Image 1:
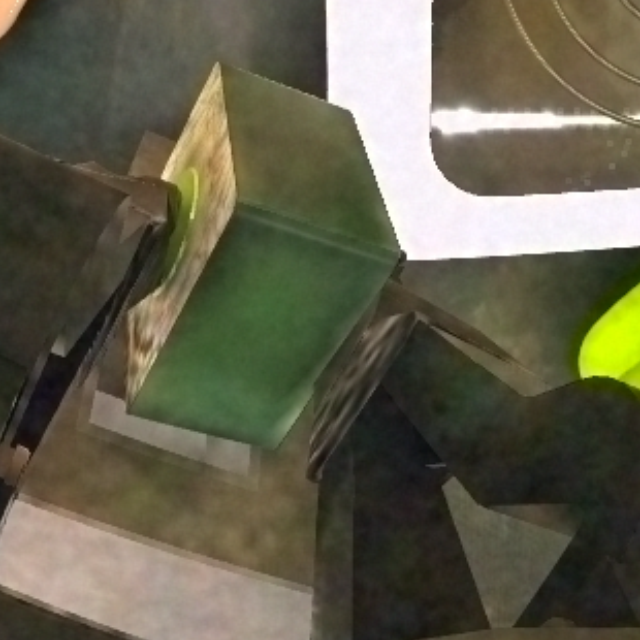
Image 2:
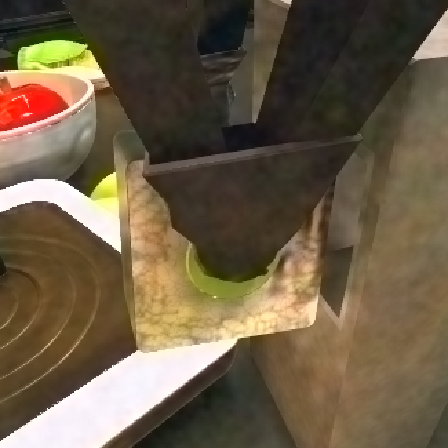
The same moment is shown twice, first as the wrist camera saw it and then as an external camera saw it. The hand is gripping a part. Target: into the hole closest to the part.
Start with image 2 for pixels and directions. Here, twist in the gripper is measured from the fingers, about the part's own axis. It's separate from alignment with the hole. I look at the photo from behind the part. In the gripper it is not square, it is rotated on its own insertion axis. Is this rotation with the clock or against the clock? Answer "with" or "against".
against
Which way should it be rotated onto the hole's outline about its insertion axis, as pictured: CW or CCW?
CW
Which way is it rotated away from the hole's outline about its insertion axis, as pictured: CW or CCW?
CCW
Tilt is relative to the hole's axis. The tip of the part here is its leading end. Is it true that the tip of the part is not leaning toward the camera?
Yes
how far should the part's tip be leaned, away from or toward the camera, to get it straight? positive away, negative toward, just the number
-2°
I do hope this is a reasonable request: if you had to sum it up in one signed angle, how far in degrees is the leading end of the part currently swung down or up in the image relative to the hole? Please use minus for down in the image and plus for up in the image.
-7°
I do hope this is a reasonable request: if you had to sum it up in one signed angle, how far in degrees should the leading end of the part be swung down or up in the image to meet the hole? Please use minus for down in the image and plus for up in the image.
+7°
